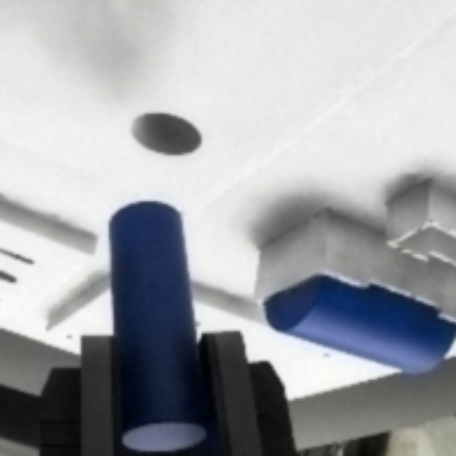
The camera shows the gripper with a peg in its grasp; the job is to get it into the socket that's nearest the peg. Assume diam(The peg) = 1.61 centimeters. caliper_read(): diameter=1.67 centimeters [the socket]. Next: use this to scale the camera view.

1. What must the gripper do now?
Swing the peg's tail end 14° left and 13° away from the camera, pivoting on its leading end. Then push it straight in.
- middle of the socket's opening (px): [165, 135]
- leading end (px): [145, 222]
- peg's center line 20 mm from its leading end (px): [152, 301]
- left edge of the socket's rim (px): [130, 127]
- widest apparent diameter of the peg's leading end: 74 px
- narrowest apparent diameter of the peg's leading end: 45 px
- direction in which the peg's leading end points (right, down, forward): [-0.07, -0.71, 0.70]
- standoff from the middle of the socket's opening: 23.1 mm
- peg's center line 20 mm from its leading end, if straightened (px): [125, 308]
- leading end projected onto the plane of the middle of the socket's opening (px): [165, 135]
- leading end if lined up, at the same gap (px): [145, 222]
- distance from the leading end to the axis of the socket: 0.2 mm
